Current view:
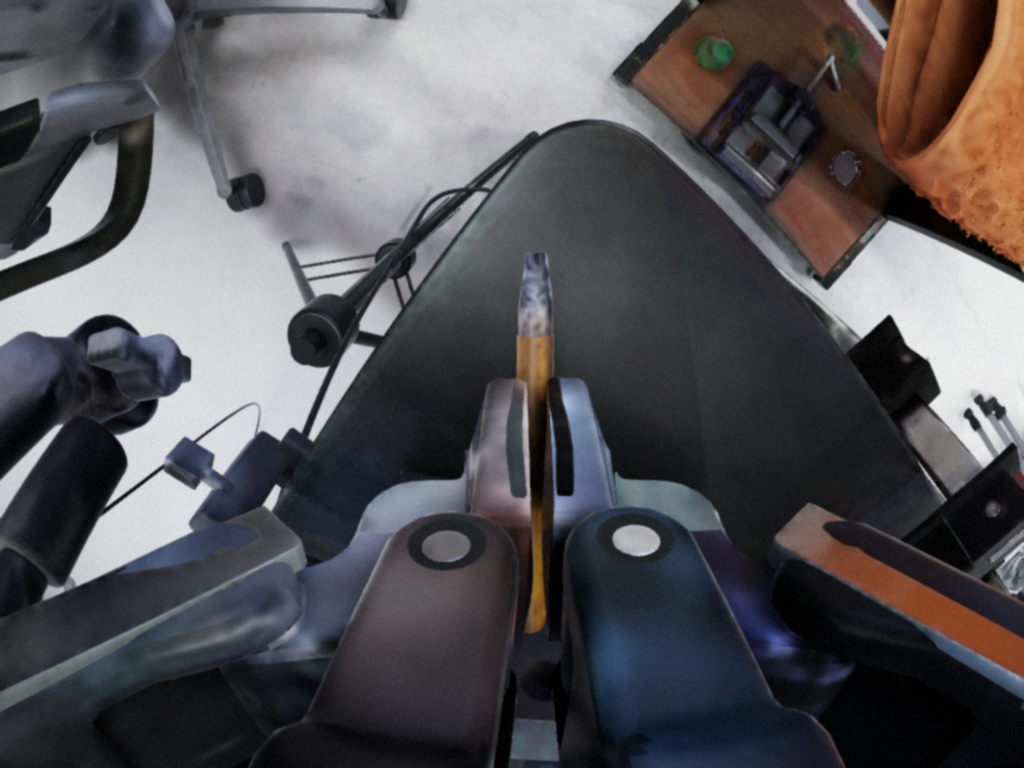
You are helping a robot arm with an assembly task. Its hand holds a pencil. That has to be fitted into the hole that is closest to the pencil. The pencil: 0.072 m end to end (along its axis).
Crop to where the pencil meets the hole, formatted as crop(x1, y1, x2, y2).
crop(380, 440, 650, 710)
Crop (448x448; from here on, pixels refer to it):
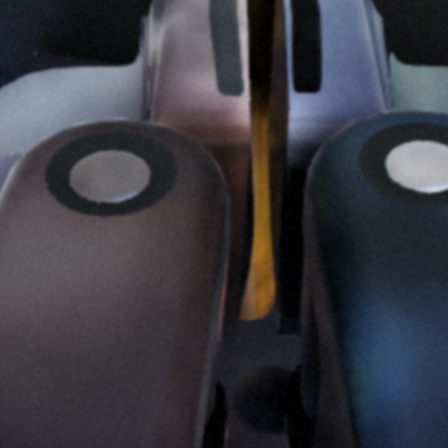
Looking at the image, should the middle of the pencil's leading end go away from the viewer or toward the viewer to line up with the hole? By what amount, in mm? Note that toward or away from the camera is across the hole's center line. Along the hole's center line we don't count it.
Toward, 6.7 mm
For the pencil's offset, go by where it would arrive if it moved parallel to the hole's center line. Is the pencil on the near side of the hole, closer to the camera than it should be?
No
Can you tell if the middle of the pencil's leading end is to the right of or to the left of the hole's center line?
Left
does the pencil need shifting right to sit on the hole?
yes
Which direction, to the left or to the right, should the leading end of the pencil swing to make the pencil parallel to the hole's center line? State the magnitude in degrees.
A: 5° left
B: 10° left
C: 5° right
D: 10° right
B
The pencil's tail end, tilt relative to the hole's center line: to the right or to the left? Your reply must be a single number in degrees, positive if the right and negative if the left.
-10
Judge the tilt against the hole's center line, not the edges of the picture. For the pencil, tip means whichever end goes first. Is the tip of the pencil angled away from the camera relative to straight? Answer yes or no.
no
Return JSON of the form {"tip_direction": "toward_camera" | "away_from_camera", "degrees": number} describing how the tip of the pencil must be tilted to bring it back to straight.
{"tip_direction": "away_from_camera", "degrees": 12}
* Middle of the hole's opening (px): [270, 398]
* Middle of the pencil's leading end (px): [248, 308]
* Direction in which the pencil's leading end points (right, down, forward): [0.00, 0.97, 0.26]
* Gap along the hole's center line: 9.3 mm
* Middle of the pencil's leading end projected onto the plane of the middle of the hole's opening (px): [238, 345]
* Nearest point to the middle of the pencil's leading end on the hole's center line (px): [283, 364]
